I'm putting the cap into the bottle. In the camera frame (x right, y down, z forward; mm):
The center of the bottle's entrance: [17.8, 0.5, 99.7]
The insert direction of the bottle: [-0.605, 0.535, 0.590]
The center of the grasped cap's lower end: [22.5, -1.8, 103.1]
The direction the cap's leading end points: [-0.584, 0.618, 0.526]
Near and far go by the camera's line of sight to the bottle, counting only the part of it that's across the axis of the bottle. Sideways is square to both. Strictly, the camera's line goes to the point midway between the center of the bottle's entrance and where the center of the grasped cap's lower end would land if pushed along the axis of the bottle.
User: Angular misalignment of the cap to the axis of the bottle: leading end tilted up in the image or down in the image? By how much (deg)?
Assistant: Down, 5°
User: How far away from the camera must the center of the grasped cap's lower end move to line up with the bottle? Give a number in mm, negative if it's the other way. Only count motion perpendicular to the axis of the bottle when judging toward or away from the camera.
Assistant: -5.9
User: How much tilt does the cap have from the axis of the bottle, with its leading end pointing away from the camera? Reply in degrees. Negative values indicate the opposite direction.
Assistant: -4
